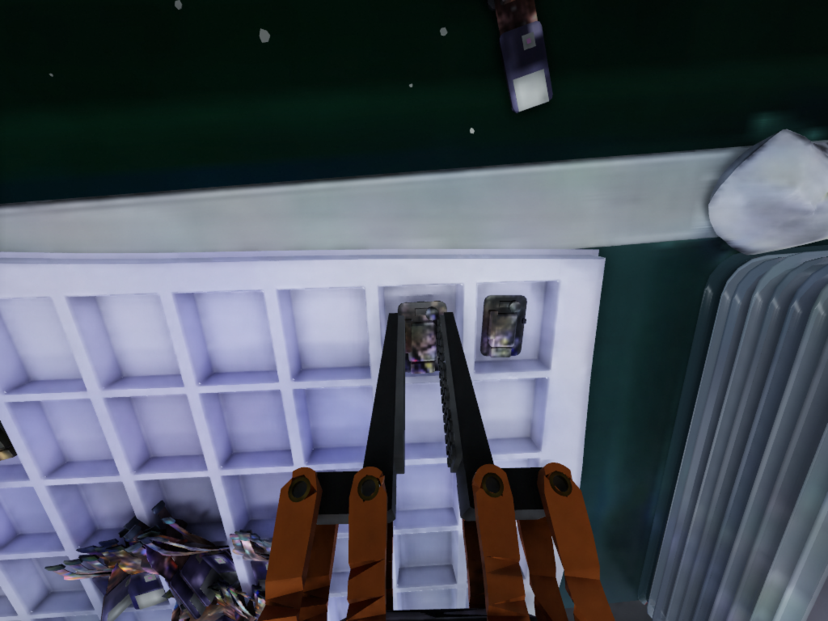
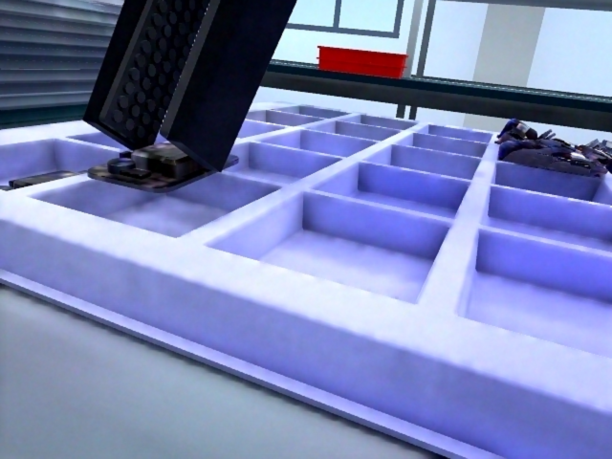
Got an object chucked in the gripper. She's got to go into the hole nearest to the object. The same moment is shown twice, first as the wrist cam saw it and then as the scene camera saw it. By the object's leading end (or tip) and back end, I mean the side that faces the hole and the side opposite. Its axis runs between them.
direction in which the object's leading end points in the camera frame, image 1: [-0.04, -0.20, 0.98]
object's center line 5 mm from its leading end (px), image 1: (423, 339)
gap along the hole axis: 6.8 mm
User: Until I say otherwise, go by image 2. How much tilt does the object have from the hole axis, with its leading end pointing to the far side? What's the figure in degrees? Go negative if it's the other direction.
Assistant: 2
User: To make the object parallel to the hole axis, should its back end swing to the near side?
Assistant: no
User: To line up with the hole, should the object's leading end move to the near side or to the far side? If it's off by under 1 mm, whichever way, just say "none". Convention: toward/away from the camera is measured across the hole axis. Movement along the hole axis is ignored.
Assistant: none
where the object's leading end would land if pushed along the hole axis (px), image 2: (169, 190)
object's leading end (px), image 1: (423, 337)
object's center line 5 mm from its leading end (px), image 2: (169, 150)
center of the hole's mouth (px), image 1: (422, 332)
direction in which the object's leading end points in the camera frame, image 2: [-0.08, 0.92, 0.39]
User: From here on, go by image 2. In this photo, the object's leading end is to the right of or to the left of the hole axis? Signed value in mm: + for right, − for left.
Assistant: 0.1
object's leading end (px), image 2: (169, 167)
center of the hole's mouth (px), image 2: (169, 190)
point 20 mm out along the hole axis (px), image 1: (425, 346)
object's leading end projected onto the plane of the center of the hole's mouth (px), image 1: (422, 332)
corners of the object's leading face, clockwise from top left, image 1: (397, 302), (446, 300), (447, 369), (401, 372)
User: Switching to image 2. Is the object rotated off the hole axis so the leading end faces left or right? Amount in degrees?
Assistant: 2° right
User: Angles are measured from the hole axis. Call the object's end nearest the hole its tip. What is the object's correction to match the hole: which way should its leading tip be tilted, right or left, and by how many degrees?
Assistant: Left, 2 degrees
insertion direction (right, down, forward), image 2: [-0.10, 0.93, 0.34]
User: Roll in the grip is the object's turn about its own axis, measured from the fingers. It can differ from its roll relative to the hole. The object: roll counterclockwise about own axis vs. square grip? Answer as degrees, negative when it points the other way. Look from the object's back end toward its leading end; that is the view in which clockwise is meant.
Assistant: 2
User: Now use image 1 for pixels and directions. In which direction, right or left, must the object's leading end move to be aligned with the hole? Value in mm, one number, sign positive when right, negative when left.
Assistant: 0.0
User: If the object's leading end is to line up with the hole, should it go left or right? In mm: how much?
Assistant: 0.0 mm
